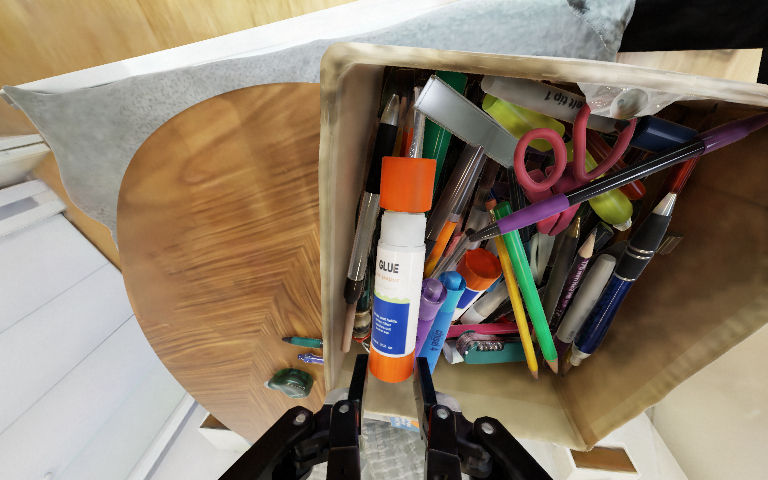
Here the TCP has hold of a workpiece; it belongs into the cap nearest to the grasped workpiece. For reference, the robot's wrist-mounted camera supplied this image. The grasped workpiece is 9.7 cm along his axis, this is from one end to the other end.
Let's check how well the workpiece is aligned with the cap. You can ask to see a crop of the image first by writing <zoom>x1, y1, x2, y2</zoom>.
<zoom>310, 140, 490, 320</zoom>
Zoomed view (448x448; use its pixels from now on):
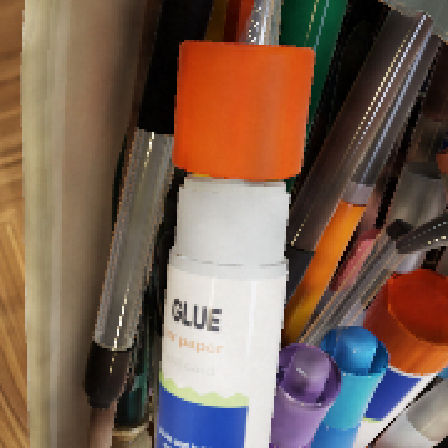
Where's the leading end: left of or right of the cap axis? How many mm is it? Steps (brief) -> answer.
Leading end at (235, 176), cap at (236, 166)
Gap along the axis ≈ 2.4 mm
Pushed straight in, it lands at (236, 165)
Its miss has a component of 0.1 px right
Scale that way ≈ 4.66 px/mm
Offset = 0.1 / 4.66 = 0.0 mm
Final answer: 0.0 mm
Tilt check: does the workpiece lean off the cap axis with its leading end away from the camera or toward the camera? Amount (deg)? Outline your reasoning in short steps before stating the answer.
Leading end at (235, 176)
50 mm back along its center line: (218, 393)
If it were straight, that would be at (218, 381)
The difference has a component of 14.4 px toward the camera
At about 2.12 px/mm, that's 14.4 / 2.12 = 6.8 mm
Its back end leans asin(6.8 / 50) = 8° that way, so its leading end points away from the camera
Final answer: Away, 8°
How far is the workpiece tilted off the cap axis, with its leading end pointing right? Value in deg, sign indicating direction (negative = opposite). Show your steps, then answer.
Leading end at (235, 176)
50 mm back along its center line: (218, 393)
If it were straight, that would be at (218, 381)
The difference has a component of 0.9 px right
At about 4.26 px/mm, that's 0.9 / 4.26 = 0.2 mm
Its back end leans asin(0.2 / 50) = 0° that way
Final answer: 0
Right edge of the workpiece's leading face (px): (286, 179)
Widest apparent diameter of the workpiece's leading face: 102 px
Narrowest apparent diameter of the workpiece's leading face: 6 px
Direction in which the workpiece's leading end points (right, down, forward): [0.06, -0.98, -0.17]
